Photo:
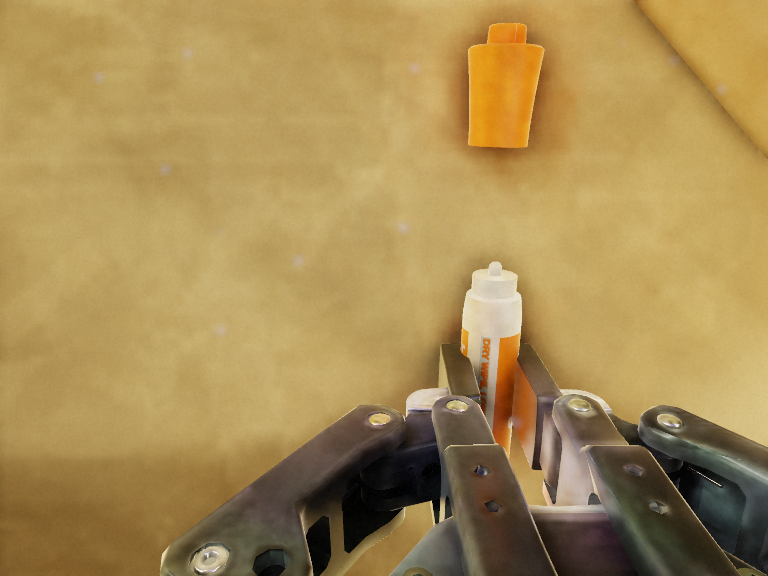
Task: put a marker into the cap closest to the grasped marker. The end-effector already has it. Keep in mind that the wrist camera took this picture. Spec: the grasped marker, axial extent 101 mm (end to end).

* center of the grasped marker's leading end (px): (495, 261)
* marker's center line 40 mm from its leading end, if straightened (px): (484, 385)
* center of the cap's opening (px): (497, 145)

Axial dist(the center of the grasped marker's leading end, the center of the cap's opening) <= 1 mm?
no
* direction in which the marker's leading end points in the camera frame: [0.01, -0.95, -0.31]
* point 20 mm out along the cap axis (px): (490, 219)
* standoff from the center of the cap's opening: 32.0 mm
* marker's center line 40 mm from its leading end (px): (486, 386)
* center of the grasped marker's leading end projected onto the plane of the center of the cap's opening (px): (506, 145)
